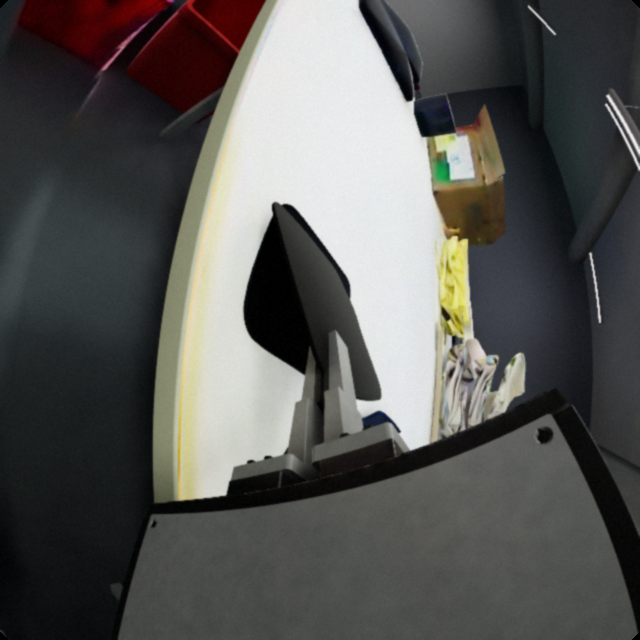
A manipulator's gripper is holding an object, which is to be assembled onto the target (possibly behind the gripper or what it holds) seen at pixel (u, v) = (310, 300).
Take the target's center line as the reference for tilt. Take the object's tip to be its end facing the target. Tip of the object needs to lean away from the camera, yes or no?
Yes
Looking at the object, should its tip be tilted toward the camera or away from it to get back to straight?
away
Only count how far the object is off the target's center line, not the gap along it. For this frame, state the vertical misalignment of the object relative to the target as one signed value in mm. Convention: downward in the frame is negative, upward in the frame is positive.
-6 mm
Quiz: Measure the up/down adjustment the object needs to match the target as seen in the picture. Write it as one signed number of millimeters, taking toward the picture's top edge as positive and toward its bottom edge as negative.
+6 mm
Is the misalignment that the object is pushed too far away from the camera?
No
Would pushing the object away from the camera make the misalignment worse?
No
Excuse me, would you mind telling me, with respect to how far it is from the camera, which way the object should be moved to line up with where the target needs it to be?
Farther from the camera
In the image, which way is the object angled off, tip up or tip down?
Tip down
